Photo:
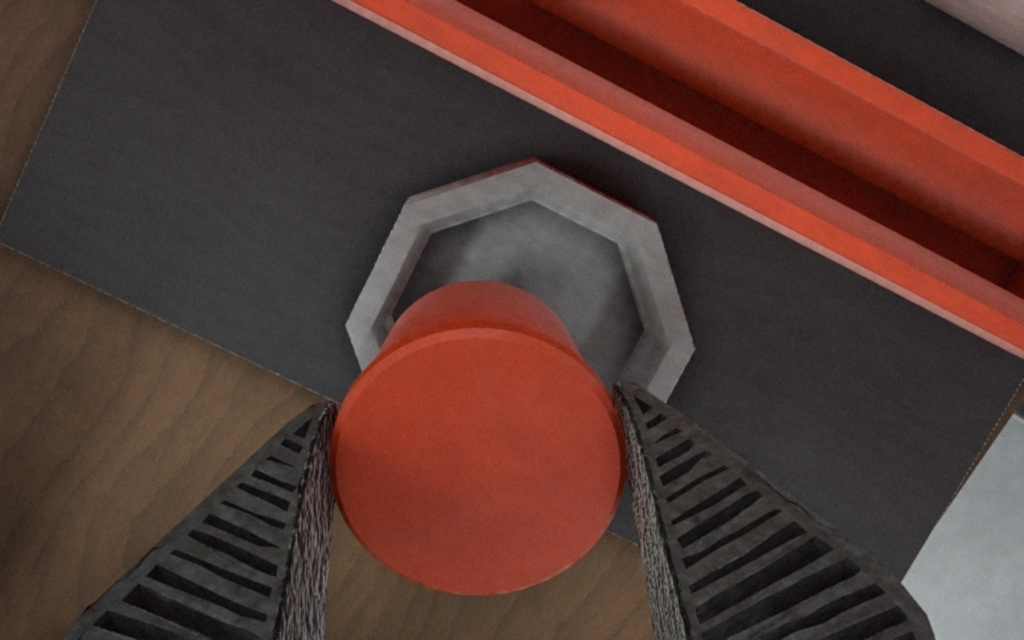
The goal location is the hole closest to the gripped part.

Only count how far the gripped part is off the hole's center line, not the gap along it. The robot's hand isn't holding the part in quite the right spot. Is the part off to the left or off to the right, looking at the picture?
It's off to the left.
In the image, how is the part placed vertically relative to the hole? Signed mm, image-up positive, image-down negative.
-5 mm
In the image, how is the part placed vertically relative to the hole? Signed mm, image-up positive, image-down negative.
-5 mm
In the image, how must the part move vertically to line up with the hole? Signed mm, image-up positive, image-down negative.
+5 mm
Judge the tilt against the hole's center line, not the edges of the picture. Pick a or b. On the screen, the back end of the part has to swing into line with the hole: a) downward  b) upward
b
